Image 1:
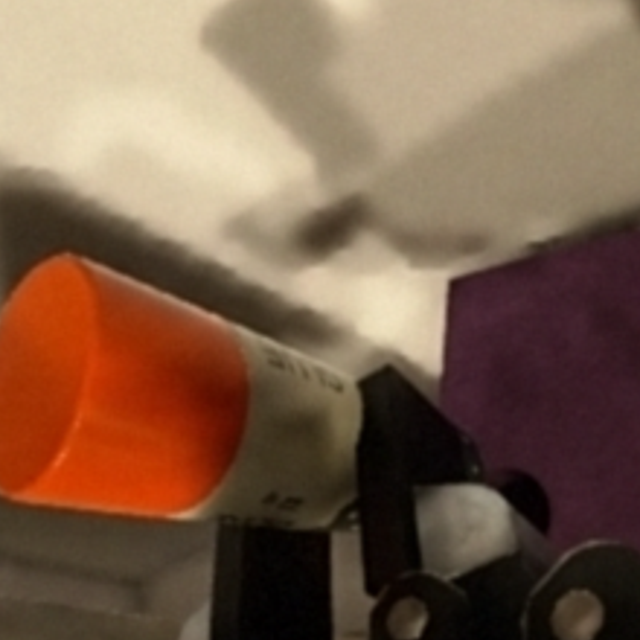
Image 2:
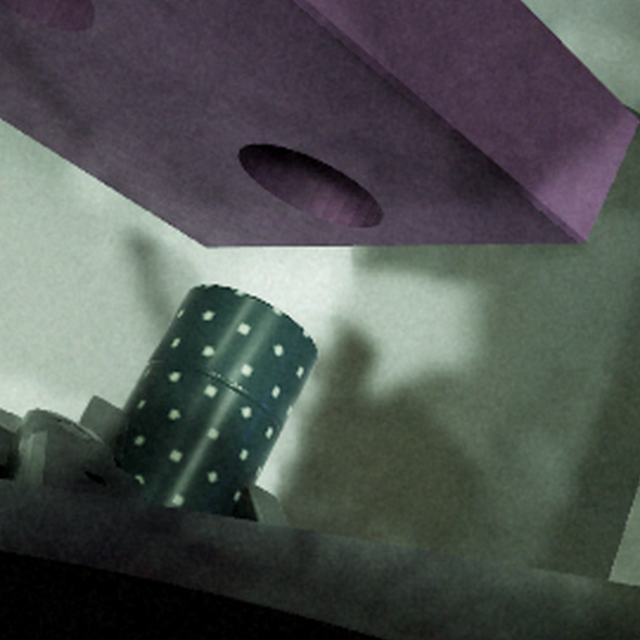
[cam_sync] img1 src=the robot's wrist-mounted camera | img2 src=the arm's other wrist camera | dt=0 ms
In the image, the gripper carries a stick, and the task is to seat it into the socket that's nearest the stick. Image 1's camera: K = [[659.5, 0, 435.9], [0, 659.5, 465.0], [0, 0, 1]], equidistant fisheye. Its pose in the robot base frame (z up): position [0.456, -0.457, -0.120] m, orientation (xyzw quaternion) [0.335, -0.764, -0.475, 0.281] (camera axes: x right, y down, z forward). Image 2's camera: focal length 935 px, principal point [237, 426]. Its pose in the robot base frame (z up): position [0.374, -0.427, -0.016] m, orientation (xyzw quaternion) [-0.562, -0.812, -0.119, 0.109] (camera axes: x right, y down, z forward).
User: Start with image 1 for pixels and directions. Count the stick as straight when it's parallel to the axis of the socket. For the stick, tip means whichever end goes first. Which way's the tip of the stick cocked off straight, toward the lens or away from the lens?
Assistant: Away
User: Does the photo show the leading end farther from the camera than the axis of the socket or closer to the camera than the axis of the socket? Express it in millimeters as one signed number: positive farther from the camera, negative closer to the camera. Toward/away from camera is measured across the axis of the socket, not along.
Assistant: 5.0
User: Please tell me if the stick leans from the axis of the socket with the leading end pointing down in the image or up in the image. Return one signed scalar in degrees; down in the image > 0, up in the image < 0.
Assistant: -5
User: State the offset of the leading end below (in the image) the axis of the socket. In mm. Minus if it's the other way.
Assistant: -2.4
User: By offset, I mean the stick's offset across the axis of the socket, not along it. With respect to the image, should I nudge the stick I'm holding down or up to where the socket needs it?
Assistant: down
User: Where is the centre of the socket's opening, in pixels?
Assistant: [498, 520]
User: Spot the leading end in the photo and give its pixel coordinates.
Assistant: [430, 479]
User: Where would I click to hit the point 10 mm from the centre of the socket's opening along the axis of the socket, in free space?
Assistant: [478, 512]
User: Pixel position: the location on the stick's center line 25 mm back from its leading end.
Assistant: [369, 463]
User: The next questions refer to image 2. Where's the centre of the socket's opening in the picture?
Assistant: [310, 188]
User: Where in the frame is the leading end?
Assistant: [252, 325]
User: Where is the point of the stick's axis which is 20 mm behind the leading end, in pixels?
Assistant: [202, 423]
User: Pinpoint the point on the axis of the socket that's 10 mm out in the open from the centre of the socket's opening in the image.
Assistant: [286, 239]
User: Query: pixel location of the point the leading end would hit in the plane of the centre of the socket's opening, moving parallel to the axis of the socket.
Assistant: [311, 200]
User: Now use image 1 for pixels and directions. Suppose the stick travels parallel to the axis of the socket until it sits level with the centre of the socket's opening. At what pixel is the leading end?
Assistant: [486, 505]
